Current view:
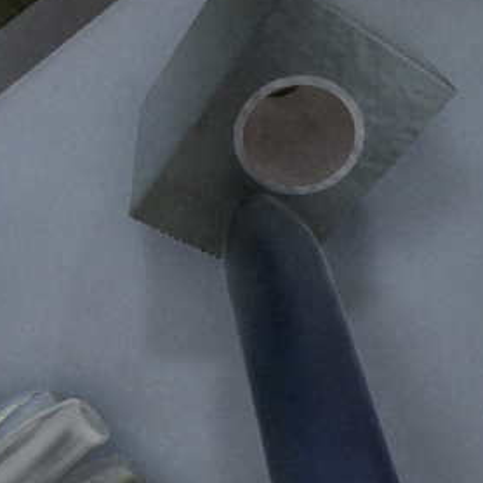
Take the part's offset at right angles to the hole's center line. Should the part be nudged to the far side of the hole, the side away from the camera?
No

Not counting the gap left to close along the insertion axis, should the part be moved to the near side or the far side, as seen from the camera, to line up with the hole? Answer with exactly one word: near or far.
near

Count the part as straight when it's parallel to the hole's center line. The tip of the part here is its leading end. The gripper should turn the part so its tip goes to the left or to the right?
So the tip goes to the right.

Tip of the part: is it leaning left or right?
Left.

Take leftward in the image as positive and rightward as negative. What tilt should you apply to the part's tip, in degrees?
-3°

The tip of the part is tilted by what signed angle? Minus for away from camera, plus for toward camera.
+5°

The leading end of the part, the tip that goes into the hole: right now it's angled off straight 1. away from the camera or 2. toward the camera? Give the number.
2

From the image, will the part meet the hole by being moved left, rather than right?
No
